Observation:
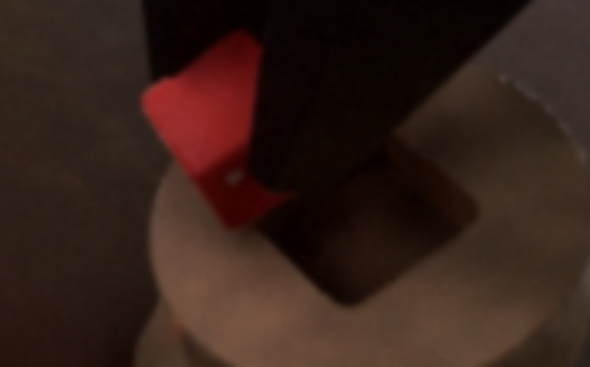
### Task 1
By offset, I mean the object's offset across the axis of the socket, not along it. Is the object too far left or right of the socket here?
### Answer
left
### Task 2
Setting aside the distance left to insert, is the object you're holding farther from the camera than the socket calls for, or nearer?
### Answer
Farther
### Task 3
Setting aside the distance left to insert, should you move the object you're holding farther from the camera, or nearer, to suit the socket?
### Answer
Nearer
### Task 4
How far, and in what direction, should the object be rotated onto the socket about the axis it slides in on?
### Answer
10 degrees counterclockwise
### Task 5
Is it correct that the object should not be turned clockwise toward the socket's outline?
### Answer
Yes
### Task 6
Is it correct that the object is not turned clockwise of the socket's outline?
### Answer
No
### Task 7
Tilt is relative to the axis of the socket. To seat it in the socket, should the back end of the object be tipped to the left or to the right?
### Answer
right
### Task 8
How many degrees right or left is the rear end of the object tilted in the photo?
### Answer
9° left.
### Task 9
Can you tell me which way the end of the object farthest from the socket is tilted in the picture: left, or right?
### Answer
Left
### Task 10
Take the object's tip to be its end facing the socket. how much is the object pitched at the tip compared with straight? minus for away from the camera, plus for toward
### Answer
-6°
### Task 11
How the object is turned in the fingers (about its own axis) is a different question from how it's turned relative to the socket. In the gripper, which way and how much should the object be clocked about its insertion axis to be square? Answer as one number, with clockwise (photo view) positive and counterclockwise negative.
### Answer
-11°
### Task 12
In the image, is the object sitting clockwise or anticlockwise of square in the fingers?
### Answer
clockwise
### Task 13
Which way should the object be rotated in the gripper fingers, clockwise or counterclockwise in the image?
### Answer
Counterclockwise
